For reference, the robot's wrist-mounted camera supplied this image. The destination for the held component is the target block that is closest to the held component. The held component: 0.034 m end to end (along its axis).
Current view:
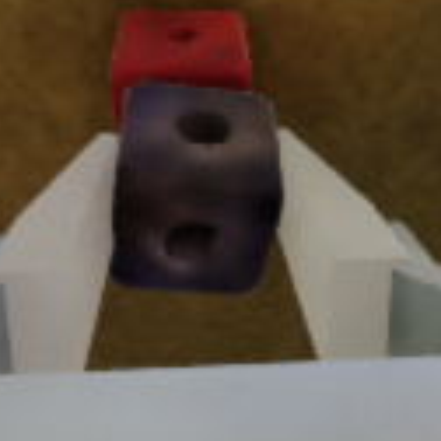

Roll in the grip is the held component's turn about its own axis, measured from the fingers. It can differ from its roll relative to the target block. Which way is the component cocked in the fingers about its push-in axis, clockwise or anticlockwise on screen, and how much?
clockwise, 9°
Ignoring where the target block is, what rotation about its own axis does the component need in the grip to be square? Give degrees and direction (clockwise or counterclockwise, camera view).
9° counterclockwise
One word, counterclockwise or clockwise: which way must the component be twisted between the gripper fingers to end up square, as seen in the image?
counterclockwise
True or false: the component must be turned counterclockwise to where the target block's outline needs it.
True
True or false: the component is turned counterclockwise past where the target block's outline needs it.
False
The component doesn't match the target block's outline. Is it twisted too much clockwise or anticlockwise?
clockwise
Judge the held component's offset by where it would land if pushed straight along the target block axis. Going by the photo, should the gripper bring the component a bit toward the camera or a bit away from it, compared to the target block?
A bit toward the camera, 3.6 mm.
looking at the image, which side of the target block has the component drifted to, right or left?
right
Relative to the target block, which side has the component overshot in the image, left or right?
Right
